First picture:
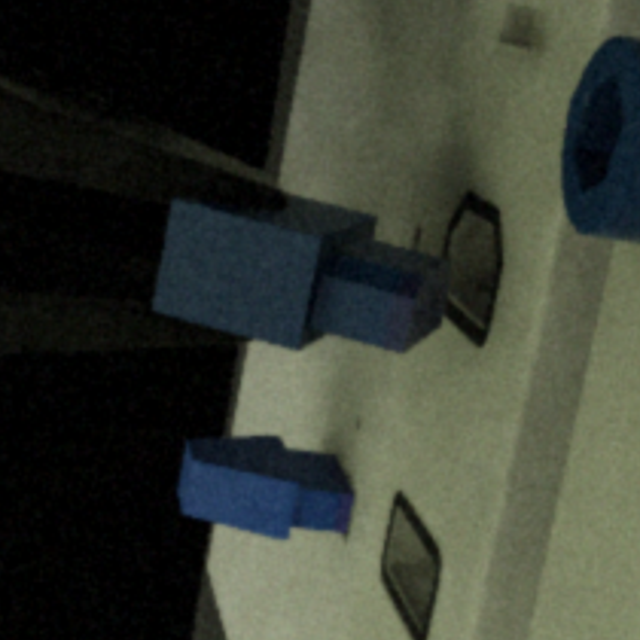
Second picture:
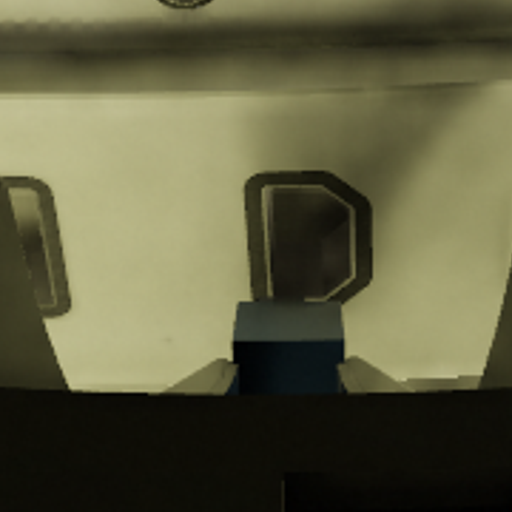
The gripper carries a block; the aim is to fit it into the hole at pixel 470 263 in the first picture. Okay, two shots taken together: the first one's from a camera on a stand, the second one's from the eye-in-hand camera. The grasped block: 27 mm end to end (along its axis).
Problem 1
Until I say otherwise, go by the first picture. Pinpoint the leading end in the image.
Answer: (431, 304)
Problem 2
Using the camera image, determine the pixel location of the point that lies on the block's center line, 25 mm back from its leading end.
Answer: (214, 246)
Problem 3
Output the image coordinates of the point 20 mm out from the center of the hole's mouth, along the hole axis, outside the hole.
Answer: (301, 237)
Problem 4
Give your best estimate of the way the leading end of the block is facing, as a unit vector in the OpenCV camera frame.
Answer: [0.96, 0.25, -0.14]
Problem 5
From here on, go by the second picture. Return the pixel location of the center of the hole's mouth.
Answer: (309, 245)
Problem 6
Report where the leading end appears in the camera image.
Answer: (290, 357)
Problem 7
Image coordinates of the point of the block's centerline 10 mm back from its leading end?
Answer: (290, 382)
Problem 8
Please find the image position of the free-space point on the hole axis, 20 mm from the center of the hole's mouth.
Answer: (310, 357)
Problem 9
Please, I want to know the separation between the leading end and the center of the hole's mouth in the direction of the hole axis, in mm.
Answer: 7.3 mm
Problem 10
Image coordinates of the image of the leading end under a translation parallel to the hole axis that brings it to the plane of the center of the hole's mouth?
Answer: (290, 318)
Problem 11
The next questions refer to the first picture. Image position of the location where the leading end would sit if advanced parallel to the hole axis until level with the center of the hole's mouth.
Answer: (495, 313)
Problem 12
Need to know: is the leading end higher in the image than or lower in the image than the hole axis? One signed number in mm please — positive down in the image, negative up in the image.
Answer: 5.1
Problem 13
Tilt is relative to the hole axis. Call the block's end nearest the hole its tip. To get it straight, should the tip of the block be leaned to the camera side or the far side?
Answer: Lean it 27° to the far side.
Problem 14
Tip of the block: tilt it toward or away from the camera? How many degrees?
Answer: Away, 27°
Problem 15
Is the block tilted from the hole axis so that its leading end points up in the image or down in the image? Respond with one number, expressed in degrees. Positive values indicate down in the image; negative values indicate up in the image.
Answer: 6
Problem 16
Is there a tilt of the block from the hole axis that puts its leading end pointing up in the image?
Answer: No
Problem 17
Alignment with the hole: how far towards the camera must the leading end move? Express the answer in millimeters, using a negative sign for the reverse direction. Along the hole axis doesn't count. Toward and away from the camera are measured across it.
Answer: -12.1
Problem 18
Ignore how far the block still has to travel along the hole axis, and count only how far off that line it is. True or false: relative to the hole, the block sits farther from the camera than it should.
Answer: False
